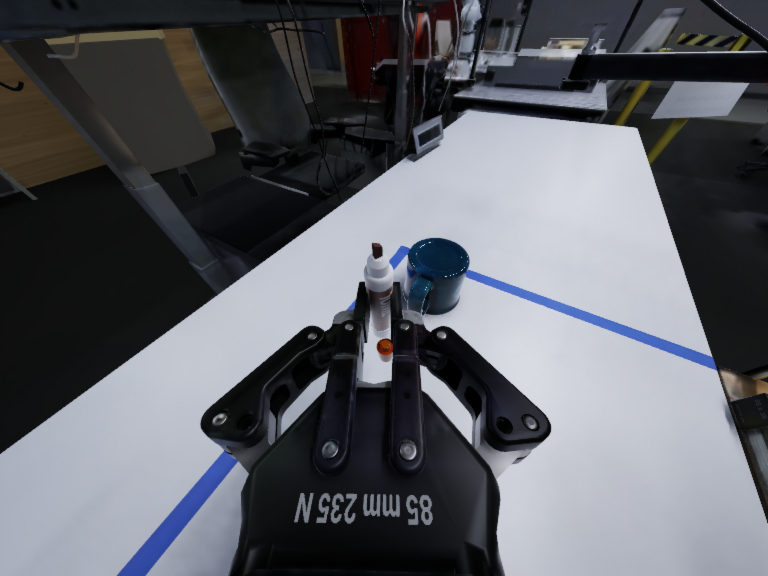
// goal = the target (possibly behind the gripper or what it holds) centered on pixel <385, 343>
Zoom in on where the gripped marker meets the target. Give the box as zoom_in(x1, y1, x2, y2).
zoom_in(350, 260, 450, 360)
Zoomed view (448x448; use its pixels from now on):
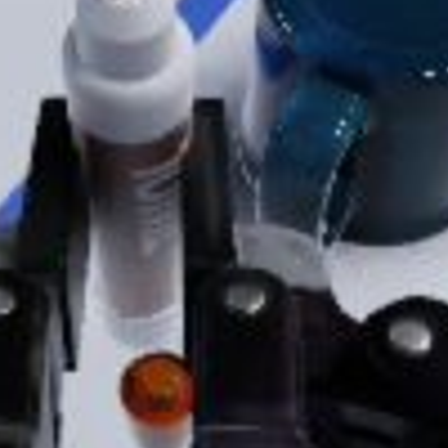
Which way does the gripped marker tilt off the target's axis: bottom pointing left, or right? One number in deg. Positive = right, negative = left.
0
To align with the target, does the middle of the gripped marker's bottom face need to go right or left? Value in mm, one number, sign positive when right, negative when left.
2.9
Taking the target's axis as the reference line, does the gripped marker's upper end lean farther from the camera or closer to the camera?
Closer
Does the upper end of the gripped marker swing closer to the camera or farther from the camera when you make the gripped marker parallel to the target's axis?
Farther
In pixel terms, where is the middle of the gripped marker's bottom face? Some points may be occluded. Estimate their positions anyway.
[141, 307]
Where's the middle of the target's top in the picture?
[159, 375]
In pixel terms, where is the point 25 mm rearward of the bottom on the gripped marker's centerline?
[138, 257]
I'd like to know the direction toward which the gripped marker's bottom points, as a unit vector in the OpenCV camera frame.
[0.01, 0.52, 0.86]
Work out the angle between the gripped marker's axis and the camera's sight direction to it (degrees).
21
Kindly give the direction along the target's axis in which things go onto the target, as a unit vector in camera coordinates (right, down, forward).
[0.03, 0.66, 0.75]
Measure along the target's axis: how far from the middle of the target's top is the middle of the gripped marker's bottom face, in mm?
30.7 mm
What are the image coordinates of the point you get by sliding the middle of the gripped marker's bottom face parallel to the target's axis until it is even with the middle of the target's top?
[146, 378]
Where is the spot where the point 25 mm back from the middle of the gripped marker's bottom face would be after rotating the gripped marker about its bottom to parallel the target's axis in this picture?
[137, 236]
